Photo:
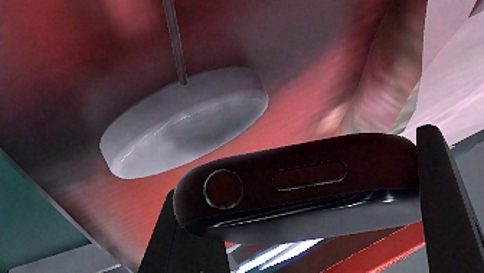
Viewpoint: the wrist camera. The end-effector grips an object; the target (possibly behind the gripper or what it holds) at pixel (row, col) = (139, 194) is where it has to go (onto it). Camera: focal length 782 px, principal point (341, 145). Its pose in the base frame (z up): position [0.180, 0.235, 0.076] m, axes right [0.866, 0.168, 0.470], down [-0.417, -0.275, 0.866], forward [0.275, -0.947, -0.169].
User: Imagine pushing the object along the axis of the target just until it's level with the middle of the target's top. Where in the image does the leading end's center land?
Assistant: (281, 103)
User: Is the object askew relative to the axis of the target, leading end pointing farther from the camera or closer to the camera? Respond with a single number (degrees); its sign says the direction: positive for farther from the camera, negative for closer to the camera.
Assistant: 2.5
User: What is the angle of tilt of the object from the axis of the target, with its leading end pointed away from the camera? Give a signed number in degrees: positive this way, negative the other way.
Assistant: 2.5
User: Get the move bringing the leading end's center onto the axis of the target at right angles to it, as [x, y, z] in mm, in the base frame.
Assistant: [-17.3, 2.5, 0.0]
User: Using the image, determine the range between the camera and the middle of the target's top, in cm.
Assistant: 13.9 cm
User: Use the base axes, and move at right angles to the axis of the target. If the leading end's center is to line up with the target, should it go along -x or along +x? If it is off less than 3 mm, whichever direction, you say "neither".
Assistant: -x
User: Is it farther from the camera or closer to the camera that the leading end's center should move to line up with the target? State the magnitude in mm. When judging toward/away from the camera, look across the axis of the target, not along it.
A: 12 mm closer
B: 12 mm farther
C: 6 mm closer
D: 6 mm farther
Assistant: C
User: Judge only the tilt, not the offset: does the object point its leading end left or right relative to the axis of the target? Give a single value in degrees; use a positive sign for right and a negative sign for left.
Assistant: 21.3
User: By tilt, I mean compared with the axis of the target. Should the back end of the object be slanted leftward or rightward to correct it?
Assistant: It should be slanted rightward.
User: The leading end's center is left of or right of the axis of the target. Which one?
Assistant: Right
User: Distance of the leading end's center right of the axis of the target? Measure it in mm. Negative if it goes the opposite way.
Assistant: 17
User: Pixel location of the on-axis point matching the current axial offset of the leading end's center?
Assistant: (225, 201)
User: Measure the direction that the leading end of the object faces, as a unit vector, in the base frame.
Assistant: [0.36, 0.02, -0.93]
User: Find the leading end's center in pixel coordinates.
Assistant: (312, 162)
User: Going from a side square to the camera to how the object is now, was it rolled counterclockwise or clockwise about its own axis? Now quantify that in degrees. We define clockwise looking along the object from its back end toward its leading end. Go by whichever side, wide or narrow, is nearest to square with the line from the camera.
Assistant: Counterclockwise, 17.0 degrees
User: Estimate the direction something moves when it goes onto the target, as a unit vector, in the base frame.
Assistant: [0.00, 0.00, -1.00]
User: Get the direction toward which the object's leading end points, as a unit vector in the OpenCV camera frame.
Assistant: [-0.12, -0.97, 0.23]
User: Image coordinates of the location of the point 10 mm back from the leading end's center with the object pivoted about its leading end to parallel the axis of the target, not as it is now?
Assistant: (338, 211)
